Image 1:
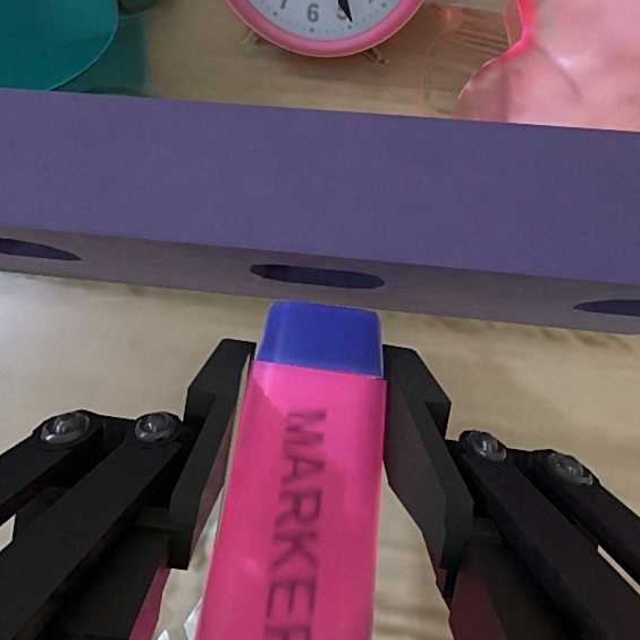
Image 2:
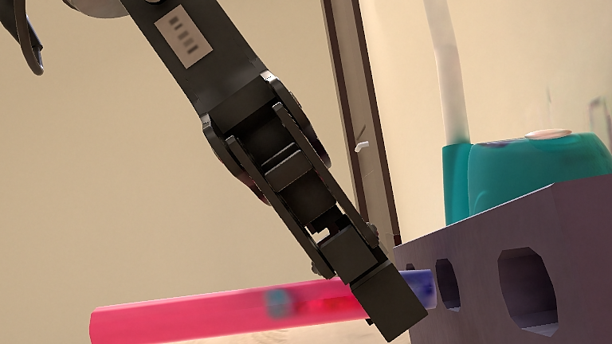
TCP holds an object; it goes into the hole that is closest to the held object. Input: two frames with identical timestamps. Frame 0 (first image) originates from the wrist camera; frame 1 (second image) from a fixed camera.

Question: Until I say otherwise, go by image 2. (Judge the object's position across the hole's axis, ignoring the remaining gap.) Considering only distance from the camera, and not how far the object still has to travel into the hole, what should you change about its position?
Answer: Move it farther from the camera
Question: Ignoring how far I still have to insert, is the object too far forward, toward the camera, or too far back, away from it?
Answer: It's too far forward.
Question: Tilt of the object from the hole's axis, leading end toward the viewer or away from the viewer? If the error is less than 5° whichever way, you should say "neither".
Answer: neither
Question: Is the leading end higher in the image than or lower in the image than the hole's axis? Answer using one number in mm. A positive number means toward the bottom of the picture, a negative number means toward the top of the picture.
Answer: 0
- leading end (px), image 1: (325, 310)
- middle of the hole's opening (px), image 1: (316, 277)
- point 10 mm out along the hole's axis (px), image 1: (311, 326)
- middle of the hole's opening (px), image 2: (447, 284)
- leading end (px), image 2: (429, 288)
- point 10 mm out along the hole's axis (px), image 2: (417, 289)
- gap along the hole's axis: 7 mm
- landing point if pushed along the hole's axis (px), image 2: (448, 284)
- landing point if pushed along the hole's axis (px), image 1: (328, 278)
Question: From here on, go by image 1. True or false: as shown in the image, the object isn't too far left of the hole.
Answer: True
